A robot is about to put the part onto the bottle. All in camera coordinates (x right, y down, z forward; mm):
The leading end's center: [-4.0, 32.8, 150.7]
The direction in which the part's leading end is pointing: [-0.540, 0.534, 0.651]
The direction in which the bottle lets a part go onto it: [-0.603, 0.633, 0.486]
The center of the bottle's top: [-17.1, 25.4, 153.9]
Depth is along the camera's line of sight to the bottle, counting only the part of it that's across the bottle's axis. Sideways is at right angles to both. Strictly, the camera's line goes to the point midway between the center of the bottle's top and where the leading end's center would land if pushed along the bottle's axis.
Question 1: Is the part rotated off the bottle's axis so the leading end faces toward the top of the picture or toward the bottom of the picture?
Up
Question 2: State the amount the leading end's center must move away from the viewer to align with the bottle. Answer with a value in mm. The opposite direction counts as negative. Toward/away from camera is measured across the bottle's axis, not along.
-0.5
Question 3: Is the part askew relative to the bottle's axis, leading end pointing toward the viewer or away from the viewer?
Away
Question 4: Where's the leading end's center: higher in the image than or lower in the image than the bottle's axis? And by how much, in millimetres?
Lower, 14.5 mm
